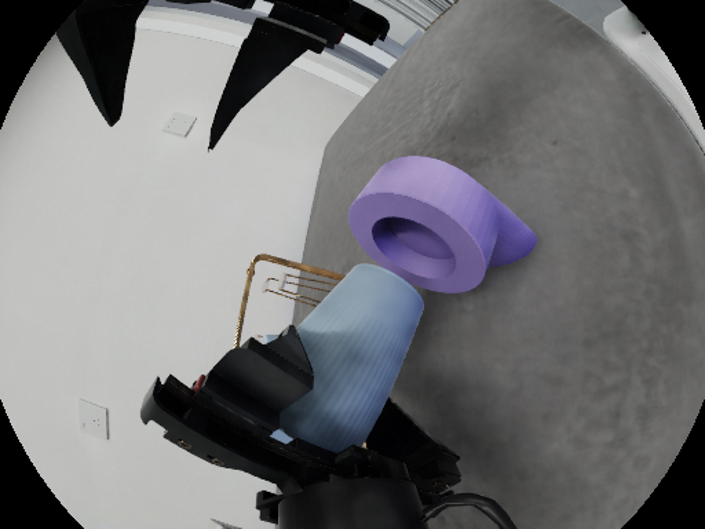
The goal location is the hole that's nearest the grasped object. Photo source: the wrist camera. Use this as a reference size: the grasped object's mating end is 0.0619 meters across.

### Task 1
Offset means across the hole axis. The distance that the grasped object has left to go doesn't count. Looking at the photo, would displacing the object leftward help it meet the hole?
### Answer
No
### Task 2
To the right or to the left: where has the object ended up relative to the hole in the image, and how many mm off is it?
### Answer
To the left, 2 mm
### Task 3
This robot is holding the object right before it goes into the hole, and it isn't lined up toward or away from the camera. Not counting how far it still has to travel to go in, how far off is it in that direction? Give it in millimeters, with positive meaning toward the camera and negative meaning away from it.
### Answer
-21 mm
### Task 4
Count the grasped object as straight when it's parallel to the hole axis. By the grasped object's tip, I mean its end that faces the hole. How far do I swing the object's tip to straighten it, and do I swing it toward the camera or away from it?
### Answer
2°, toward the camera
